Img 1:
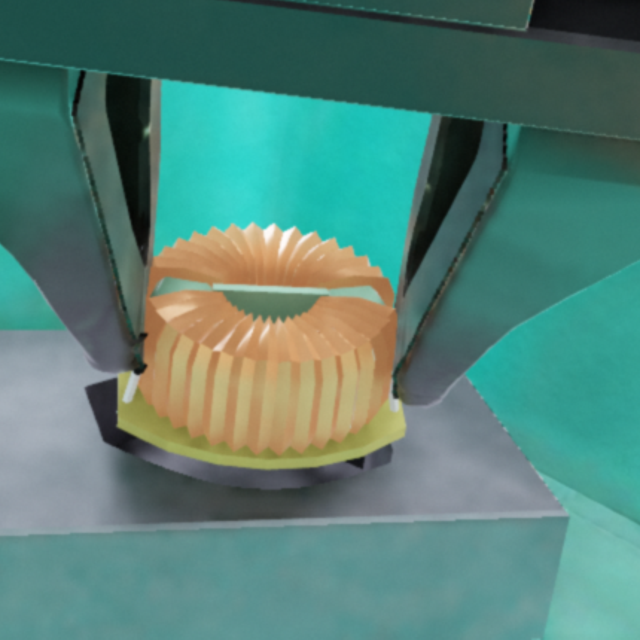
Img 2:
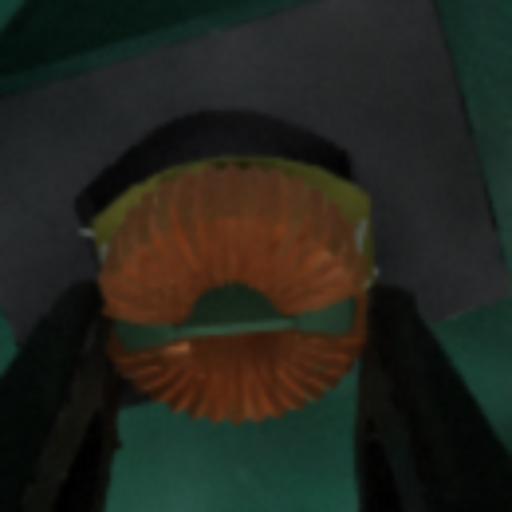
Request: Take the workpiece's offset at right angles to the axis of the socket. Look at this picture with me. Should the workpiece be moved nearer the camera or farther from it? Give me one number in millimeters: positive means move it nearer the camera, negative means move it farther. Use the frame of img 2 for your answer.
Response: +2.2 mm

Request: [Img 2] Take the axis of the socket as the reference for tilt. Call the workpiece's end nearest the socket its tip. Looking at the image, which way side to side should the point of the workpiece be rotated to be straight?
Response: Left

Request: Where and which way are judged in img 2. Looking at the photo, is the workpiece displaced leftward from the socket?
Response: No

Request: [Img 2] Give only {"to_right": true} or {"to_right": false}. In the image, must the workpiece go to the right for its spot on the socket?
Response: {"to_right": false}

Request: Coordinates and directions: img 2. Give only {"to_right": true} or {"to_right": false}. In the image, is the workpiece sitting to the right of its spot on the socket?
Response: {"to_right": true}

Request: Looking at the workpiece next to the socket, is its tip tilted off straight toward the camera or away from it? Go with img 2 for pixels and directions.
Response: Its tip is tilted off toward the camera.
